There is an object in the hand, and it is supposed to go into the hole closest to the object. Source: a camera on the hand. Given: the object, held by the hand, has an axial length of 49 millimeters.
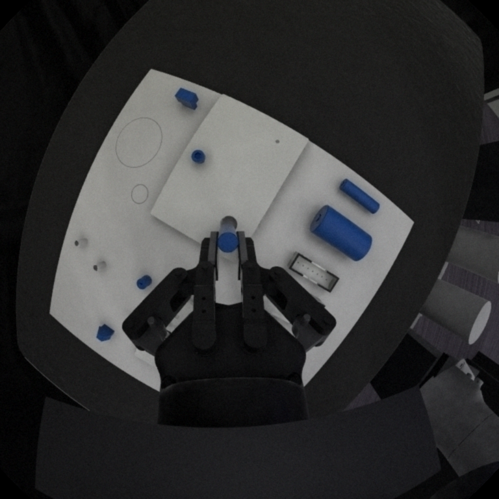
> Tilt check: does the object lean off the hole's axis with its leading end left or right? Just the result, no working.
left

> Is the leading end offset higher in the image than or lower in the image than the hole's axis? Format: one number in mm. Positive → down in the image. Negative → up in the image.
6.6

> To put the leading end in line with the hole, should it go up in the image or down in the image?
up

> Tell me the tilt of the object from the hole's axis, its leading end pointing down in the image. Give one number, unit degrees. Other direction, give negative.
-6

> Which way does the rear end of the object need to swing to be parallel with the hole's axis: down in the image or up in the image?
up
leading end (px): (227, 231)
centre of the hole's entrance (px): (228, 224)
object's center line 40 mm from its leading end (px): (227, 240)
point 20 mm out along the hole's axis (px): (226, 225)
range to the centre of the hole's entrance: 22.5 cm
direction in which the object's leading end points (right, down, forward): [-0.11, -0.25, 0.96]

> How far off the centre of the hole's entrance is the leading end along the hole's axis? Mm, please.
Can't tell exactly from nearly end-on: probably 0 to 24 mm. A look from the side would settle it.
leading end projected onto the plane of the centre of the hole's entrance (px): (227, 231)
